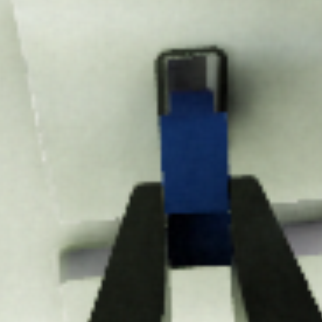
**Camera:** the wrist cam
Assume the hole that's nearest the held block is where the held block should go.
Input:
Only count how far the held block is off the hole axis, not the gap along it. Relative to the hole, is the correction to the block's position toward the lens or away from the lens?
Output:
Toward the lens
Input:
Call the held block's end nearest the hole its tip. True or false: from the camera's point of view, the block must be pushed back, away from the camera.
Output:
False
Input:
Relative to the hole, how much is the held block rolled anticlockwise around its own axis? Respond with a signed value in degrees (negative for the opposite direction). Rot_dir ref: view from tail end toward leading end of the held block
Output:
0
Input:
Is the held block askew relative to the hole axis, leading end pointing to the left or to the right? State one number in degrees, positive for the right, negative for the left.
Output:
3
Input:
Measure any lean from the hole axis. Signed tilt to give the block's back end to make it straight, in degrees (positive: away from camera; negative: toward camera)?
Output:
+10°
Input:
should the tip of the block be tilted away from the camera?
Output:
no
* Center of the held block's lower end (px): [192, 138]
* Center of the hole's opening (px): [192, 107]
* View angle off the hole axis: 40°
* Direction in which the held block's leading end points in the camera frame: [-0.07, -0.56, 0.82]
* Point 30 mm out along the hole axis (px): [216, 249]
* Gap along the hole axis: 3.7 mm
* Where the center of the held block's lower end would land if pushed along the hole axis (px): [190, 123]
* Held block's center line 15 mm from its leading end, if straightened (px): [203, 206]
